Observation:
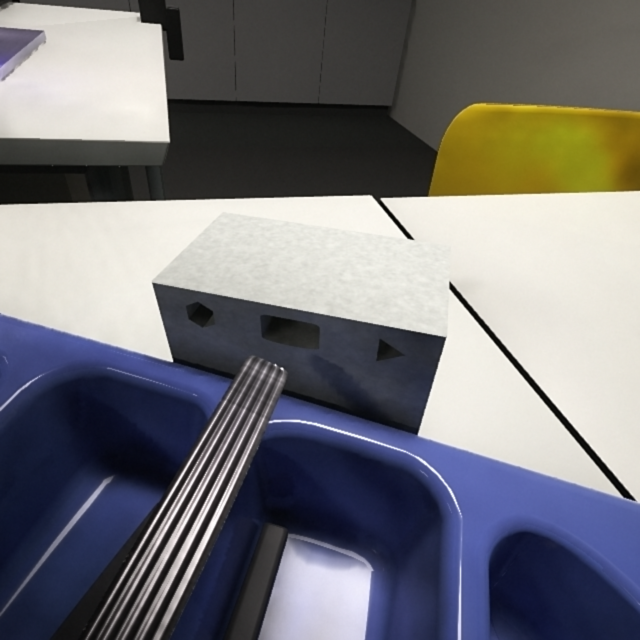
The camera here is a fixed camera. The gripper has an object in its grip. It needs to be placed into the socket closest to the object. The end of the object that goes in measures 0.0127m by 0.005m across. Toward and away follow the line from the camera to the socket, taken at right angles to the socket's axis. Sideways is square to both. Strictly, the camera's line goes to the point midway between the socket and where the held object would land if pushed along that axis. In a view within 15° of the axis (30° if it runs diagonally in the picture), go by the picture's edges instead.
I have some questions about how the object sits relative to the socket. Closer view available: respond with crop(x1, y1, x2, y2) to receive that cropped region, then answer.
crop(140, 260, 440, 560)
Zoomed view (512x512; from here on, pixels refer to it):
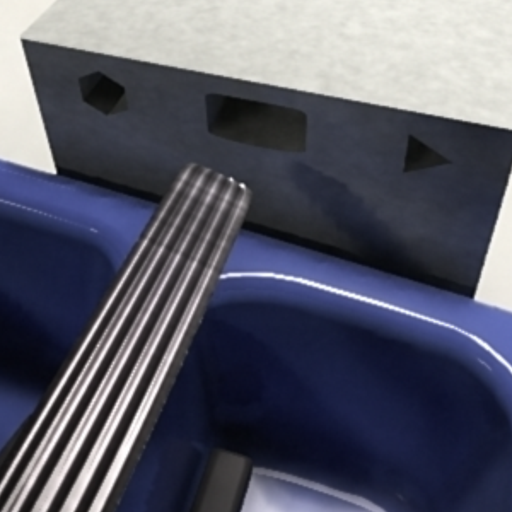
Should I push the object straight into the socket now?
Not yet. Roll the object 19 deg anticlockwise, as seen from its rear end. Then slide it straight in.
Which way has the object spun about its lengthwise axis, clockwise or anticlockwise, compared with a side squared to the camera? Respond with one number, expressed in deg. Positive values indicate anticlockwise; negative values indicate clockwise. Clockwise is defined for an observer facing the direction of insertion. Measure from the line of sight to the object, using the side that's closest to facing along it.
3
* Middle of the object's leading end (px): (218, 182)
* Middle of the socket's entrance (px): (255, 124)
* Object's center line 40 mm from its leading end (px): (87, 431)
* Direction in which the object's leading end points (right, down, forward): [0.28, -0.61, 0.74]
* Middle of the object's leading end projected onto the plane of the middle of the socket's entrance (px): (252, 115)
